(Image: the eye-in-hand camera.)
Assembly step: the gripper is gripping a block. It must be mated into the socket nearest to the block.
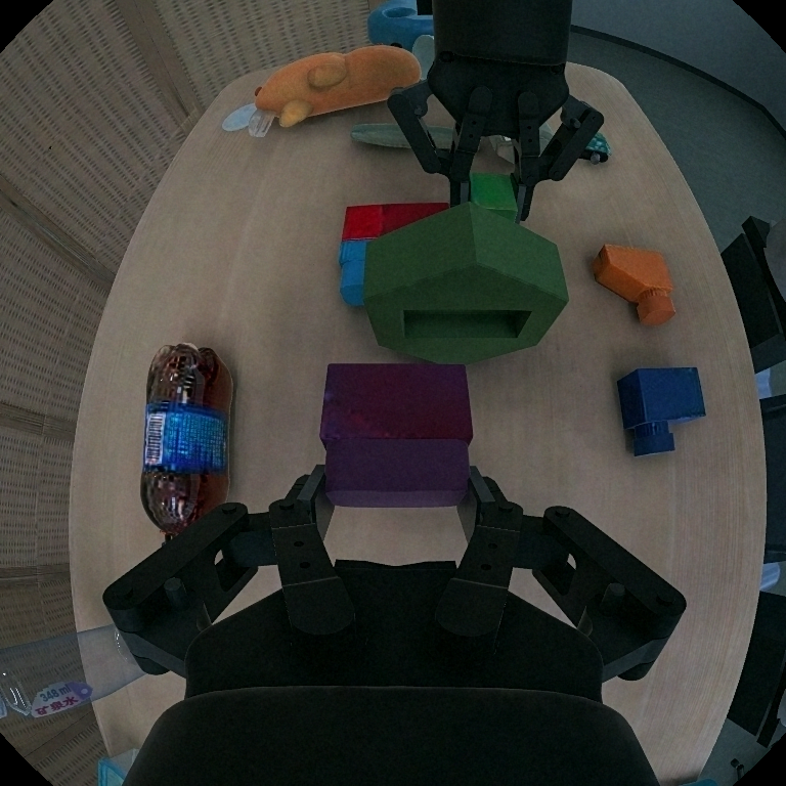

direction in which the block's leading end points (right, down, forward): [0.00, -0.86, 0.51]
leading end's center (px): [396, 381]
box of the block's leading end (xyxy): [327, 362, 465, 397]
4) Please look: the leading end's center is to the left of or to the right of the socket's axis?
left
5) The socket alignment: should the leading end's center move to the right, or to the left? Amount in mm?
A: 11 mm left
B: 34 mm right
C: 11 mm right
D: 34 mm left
B
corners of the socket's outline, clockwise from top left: [399, 310], [532, 310], [516, 338], [403, 338]
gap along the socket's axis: 32 mm
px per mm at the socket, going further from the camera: 0.8
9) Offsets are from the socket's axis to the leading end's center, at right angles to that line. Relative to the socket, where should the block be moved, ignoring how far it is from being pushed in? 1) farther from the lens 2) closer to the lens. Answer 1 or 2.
1
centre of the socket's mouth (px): [464, 324]
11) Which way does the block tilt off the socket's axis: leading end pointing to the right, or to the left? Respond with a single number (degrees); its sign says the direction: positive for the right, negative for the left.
-3
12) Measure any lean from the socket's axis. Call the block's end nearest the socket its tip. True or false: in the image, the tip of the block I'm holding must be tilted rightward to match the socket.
True
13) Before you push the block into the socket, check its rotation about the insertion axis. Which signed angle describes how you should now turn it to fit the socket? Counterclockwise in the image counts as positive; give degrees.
+5°
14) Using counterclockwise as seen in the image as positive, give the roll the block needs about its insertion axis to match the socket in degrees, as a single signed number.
5
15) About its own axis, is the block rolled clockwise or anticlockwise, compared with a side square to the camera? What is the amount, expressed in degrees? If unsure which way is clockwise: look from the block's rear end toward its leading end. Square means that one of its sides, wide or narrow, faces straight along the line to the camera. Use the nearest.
0°
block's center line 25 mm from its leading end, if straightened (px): [395, 433]
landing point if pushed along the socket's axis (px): [397, 322]
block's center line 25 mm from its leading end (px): [396, 428]
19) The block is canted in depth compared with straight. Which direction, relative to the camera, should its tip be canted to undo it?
Toward the camera
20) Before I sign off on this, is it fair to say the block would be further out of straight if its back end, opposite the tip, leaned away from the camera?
No
